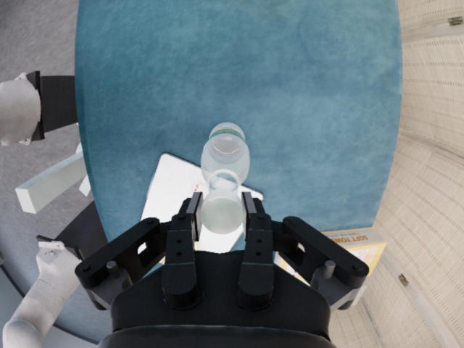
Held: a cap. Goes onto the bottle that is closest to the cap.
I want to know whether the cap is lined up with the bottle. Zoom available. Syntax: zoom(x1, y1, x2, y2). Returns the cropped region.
zoom(180, 150, 280, 250)
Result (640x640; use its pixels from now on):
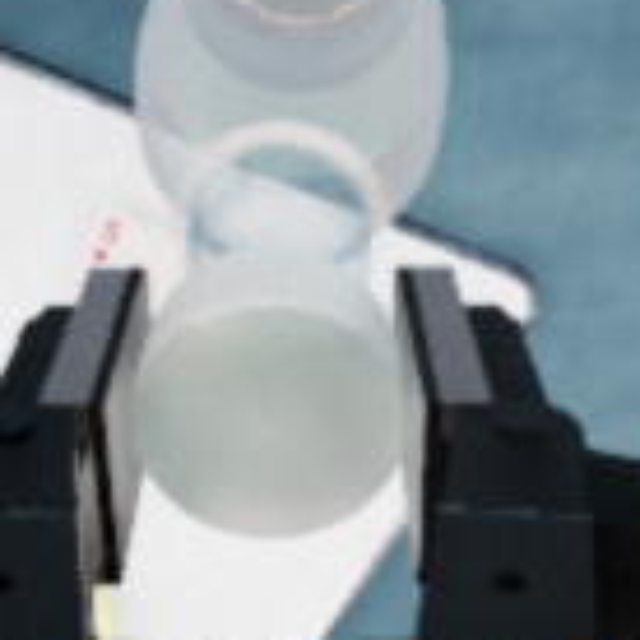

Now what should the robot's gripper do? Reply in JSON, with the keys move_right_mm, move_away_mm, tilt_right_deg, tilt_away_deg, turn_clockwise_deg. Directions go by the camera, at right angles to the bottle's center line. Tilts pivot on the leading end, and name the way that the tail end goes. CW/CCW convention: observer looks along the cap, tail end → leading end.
{"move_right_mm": -0.2, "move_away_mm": -3.7, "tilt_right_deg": 0, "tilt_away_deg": 3, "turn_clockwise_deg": 0}
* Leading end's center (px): (272, 360)
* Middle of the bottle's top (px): (276, 281)
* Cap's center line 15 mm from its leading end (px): (269, 422)
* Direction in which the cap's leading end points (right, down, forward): [-0.02, -0.32, 0.95]
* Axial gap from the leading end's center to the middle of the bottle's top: 14 mm
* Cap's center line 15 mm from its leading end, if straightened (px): (268, 429)
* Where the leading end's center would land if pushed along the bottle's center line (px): (276, 306)
